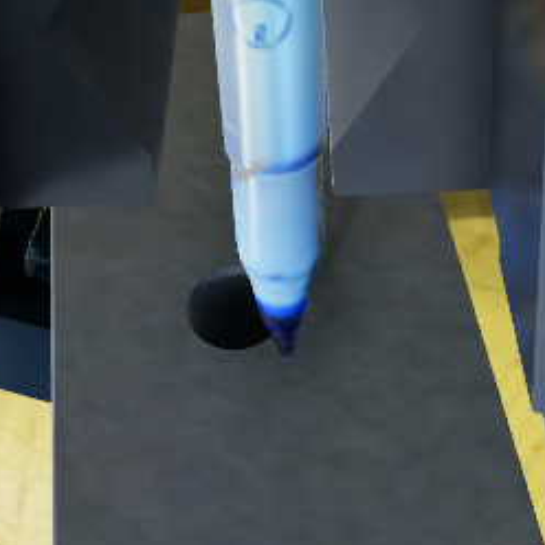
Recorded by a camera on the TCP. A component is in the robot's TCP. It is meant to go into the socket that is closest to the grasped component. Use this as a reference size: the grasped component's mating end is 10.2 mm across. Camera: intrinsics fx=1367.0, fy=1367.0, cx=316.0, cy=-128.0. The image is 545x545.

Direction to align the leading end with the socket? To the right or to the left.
left
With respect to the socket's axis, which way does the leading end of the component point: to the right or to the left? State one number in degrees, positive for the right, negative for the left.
-1
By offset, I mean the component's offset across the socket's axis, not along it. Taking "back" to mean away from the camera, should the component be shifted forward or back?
back
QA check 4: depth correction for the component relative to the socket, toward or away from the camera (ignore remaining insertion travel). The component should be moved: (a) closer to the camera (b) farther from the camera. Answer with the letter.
b
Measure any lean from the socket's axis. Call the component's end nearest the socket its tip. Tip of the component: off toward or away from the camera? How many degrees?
Toward, 11°
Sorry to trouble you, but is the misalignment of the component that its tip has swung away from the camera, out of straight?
No
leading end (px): (286, 359)
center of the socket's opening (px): (236, 306)
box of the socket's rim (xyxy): [186, 265, 286, 349]
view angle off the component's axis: 45°
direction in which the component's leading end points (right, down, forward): [0.03, 0.90, 0.43]
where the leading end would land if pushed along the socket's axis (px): (287, 368)
